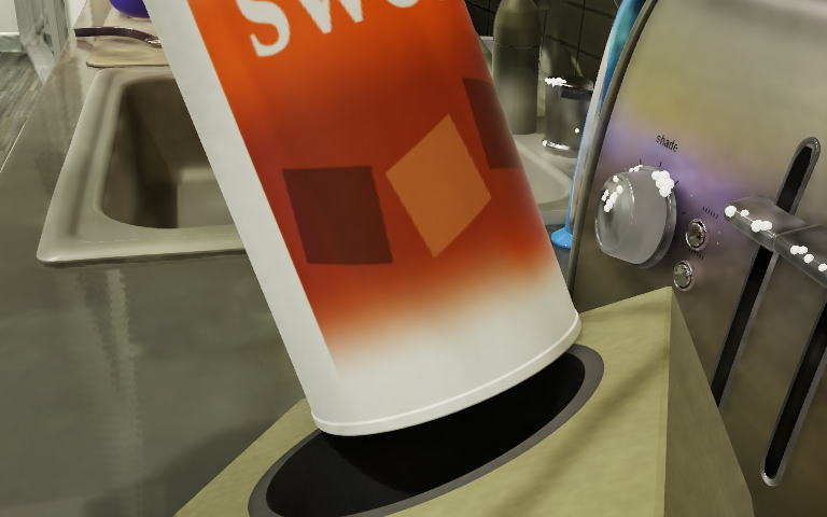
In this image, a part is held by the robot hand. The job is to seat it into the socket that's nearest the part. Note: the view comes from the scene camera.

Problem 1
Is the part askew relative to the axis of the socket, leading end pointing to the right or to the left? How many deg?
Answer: left, 1°
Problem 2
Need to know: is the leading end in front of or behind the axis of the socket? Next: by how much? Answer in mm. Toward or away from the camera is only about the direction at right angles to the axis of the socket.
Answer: behind, 32.6 mm
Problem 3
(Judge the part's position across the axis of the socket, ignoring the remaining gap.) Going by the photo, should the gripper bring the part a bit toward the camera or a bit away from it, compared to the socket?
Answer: A bit toward the camera, 32.6 mm.
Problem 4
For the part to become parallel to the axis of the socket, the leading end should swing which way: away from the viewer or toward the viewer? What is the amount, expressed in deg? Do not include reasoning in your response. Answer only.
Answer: toward, 1°
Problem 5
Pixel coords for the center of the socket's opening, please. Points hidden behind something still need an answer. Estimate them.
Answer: (423, 423)
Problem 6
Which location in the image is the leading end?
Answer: (446, 367)
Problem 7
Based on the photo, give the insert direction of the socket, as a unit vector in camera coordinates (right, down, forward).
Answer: [0.38, 0.92, 0.11]
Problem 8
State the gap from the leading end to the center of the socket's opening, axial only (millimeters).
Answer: 1.8 mm
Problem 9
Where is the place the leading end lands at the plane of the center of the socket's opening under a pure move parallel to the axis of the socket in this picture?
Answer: (448, 373)
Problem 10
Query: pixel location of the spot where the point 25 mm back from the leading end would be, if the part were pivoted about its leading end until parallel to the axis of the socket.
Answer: (411, 283)
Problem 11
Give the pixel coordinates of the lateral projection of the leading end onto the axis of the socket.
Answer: (420, 416)
